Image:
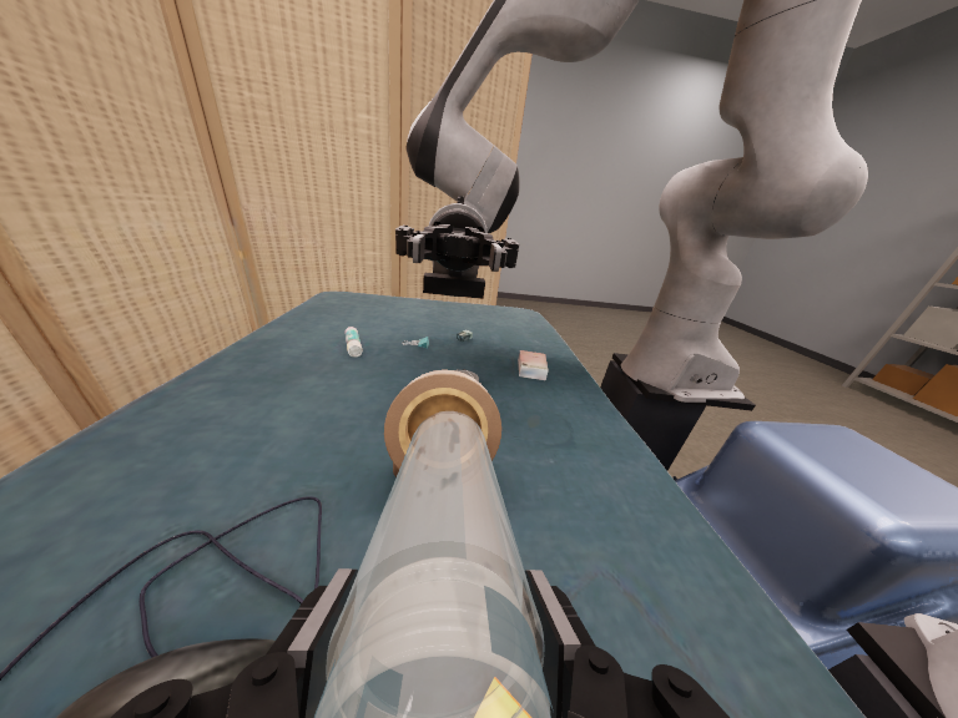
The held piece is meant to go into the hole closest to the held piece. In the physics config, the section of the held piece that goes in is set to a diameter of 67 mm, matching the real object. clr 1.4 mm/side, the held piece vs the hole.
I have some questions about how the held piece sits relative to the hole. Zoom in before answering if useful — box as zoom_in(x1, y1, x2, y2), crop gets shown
zoom_in(280, 218, 780, 718)
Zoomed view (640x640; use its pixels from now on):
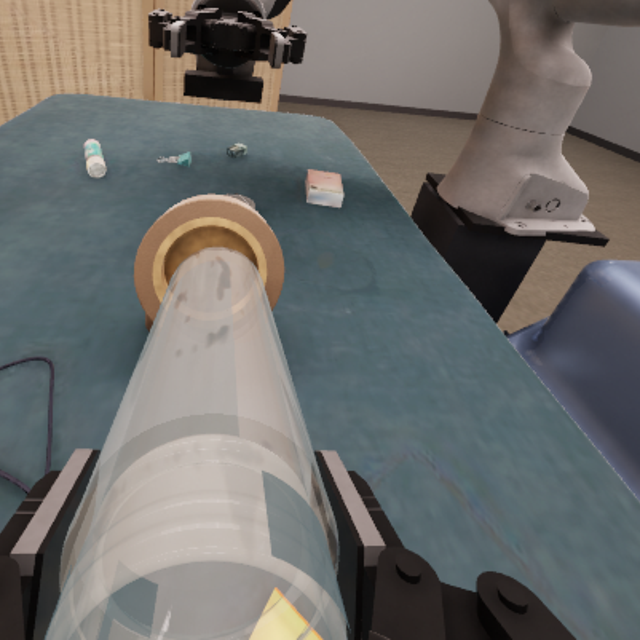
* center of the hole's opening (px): (210, 273)
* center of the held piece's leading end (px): (216, 291)
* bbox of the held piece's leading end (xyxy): [169, 246, 262, 336]
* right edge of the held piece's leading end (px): (262, 293)
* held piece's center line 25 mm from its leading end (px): (216, 307)
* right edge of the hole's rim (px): (258, 275)
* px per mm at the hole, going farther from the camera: 1.4
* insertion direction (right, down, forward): [-0.09, -0.07, 0.99]
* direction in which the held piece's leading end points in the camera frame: [-0.09, -0.09, 0.99]
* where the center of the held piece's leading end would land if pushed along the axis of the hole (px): (216, 290)
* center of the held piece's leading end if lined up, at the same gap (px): (210, 275)
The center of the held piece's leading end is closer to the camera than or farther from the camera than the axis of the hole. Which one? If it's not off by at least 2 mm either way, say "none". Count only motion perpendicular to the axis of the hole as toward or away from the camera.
farther
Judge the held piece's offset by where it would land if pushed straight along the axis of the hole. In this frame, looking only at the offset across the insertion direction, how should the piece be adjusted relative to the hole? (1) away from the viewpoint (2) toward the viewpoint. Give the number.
2
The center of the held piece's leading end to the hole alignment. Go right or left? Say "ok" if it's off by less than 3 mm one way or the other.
left
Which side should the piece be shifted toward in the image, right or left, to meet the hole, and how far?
Left, 5.2 mm
